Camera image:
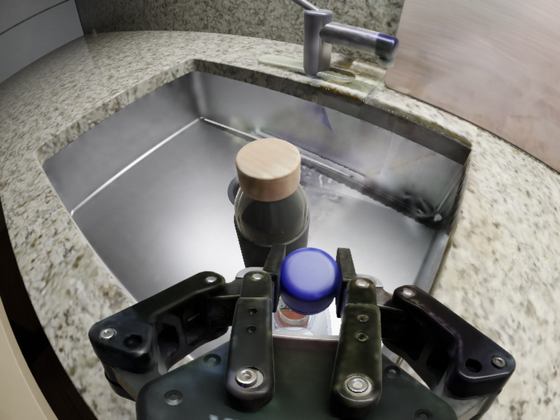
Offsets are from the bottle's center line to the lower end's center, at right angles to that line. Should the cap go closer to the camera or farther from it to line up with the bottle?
Farther
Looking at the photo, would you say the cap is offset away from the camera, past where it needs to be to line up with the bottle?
No
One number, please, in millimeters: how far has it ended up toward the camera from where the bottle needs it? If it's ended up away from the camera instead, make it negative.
+3.5 mm
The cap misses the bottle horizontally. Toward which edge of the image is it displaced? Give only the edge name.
right
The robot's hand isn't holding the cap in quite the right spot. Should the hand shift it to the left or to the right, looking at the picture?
It should shift it to the left.
